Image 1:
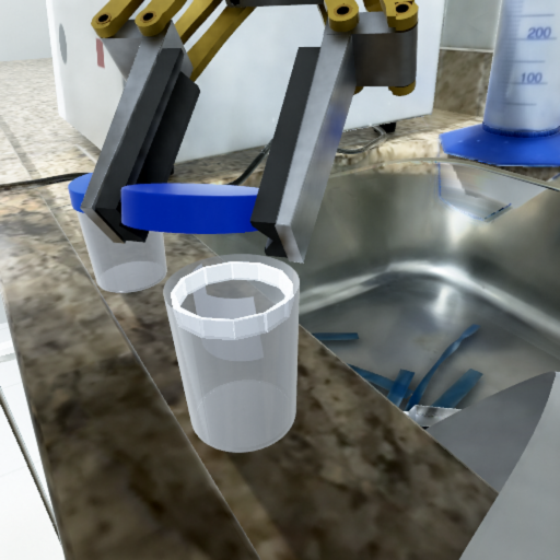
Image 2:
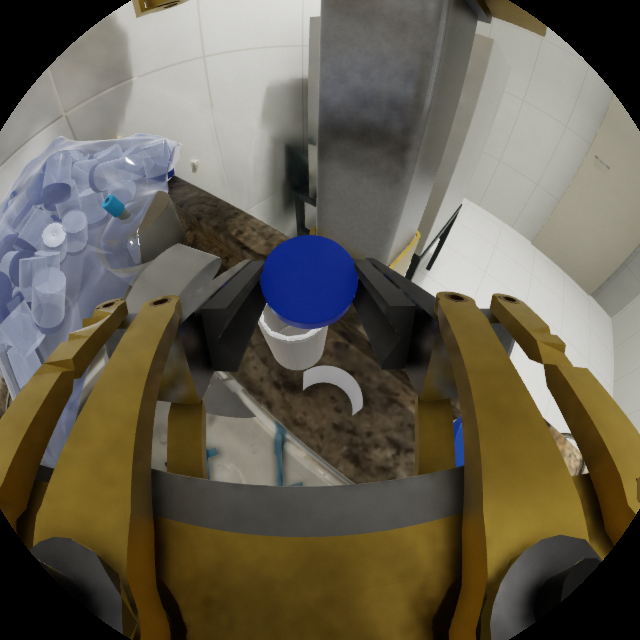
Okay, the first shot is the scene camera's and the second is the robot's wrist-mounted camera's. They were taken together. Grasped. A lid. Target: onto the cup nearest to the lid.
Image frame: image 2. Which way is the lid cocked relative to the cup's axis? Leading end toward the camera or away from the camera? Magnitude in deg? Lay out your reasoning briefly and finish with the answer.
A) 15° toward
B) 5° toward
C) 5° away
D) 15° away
Leading end at (309, 284)
10 mm back along its center line: (309, 275)
If it were straight, that would be at (309, 270)
The difference has a component of 4.3 px toward the camera
At about 1.65 px/mm, that's 4.3 / 1.65 = 2.6 mm
Its rear end leans asin(2.6 / 10) = 15° that way, so its leading end points away from the camera
Answer: D

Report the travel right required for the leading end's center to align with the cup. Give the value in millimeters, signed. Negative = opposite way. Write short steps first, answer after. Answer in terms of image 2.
Leading end at (309, 284), cup at (292, 307)
Gap along the axis ≈ 22.0 mm
Pushed straight on, it lands at (309, 308)
Its miss has a component of 17.0 px right
Scale that way ≈ 1.76 px/mm
Offset = 17.0 / 1.76 = 9.7 mm
Answer: -9.7

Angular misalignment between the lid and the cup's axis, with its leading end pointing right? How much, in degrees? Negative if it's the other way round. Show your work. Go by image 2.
Leading end at (309, 284)
10 mm back along its center line: (309, 275)
If it were straight, that would be at (309, 270)
The difference has a component of 0.4 px left
At about 2.17 px/mm, that's 0.4 / 2.17 = 0.2 mm
Its rear end leans asin(0.2 / 10) = 1° that way, so its leading end points right
Answer: 1
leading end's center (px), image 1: (198, 222)
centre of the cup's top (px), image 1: (232, 288)
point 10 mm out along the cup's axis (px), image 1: (229, 260)
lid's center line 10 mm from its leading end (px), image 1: (198, 189)
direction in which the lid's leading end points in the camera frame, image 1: [-0.04, 0.97, 0.24]
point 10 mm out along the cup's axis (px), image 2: (291, 297)
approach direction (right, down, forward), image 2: [-0.02, 0.50, 0.87]
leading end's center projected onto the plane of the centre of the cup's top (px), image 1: (205, 283)
